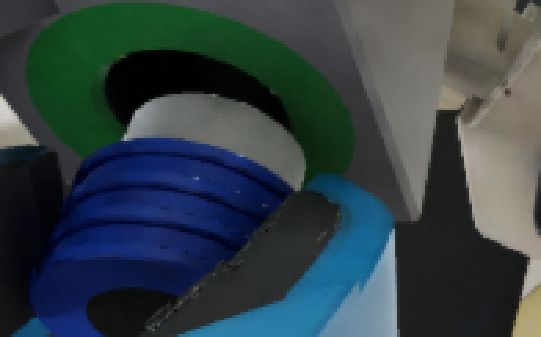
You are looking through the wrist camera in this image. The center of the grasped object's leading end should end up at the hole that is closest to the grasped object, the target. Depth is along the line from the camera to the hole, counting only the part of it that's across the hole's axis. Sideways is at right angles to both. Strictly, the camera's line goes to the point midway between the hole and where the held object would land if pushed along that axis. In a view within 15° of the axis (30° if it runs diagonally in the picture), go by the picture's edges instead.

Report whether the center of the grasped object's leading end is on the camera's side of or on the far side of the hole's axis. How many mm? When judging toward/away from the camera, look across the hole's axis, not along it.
far side, 5.0 mm
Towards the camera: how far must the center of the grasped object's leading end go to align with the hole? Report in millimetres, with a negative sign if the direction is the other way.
5.0
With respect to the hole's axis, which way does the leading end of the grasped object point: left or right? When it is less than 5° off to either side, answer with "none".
none
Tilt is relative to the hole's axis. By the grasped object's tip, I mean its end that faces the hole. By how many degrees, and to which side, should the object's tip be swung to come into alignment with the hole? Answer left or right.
2 degrees, left
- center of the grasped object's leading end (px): (220, 147)
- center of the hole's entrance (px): (194, 117)
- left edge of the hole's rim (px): (94, 88)
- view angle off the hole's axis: 53°
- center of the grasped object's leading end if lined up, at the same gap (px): (193, 122)
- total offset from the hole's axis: 7.7 mm
